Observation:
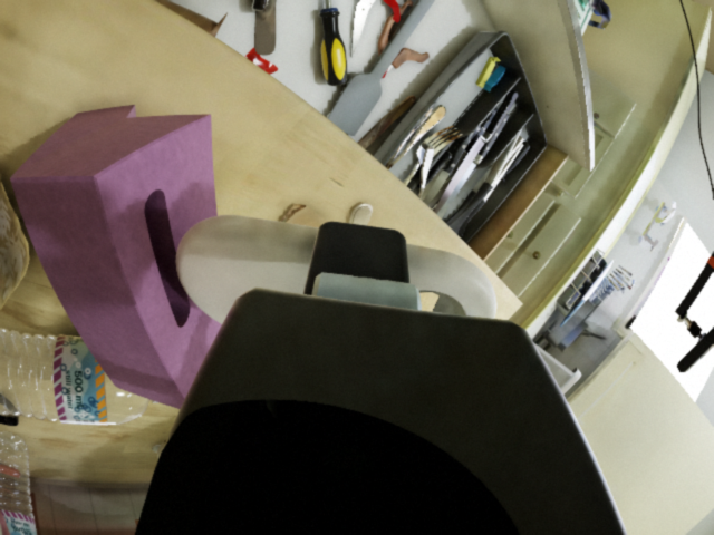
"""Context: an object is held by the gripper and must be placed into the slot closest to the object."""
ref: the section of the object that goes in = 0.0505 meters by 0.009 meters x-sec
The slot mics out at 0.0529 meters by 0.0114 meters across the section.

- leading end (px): [180, 270]
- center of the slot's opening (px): [169, 266]
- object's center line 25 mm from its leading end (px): [246, 285]
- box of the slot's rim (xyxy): [145, 190, 189, 327]
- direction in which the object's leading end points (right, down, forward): [-0.98, -0.18, 0.00]
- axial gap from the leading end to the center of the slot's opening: 2 mm
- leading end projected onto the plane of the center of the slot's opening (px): [176, 269]

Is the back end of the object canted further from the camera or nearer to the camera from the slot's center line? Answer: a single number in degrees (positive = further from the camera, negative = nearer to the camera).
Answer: -2

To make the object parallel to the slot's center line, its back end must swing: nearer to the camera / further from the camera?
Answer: further

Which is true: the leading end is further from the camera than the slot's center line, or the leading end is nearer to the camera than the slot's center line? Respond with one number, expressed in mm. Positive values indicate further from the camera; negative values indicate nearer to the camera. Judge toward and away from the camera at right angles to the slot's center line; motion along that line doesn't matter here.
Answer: 5

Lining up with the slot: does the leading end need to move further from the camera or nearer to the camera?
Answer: nearer

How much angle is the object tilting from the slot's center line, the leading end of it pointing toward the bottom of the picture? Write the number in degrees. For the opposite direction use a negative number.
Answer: -3

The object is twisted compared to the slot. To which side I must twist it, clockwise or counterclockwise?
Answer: Clockwise

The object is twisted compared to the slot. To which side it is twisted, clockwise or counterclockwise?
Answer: Counterclockwise
